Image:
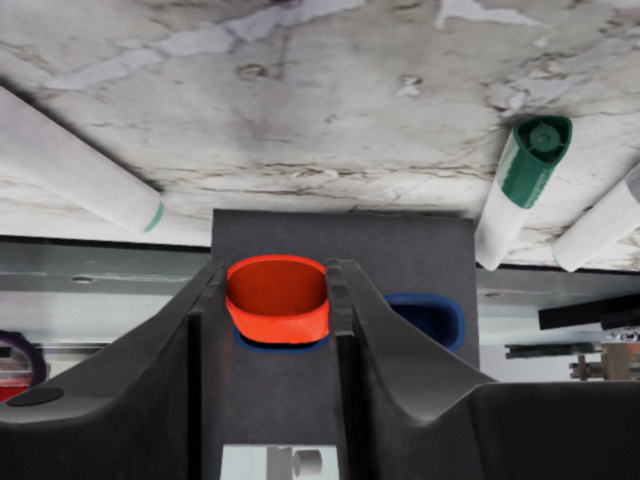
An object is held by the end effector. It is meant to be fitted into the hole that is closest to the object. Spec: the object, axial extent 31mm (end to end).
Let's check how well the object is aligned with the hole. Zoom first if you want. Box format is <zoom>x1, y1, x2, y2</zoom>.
<zoom>180, 250, 350, 420</zoom>
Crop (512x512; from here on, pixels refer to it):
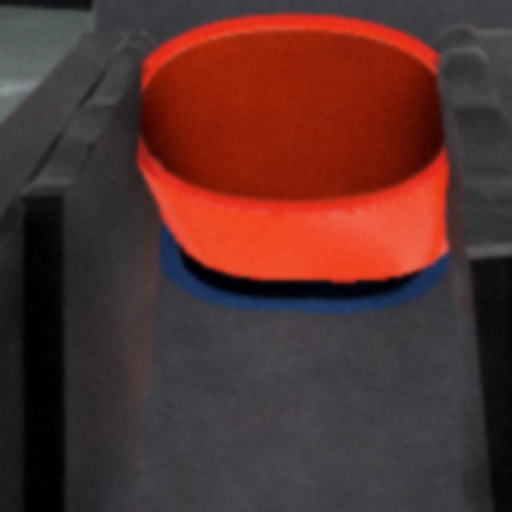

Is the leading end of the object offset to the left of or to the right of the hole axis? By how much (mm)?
right, 0.5 mm

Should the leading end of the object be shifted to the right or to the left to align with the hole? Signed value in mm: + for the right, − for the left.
-0.5

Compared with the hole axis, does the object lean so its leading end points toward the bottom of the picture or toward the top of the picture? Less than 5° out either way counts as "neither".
neither

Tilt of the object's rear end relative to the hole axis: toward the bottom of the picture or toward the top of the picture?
up

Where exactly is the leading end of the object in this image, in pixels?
(316, 188)

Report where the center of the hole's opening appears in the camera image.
(305, 214)

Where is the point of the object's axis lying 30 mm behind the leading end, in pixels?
(294, 114)

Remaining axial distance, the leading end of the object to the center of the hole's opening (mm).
Hard to tell when looking along the axis: roughly 12 to 32 mm. A side view would help.

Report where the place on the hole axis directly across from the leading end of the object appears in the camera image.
(311, 186)

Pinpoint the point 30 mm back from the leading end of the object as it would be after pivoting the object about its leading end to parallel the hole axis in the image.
(328, 142)
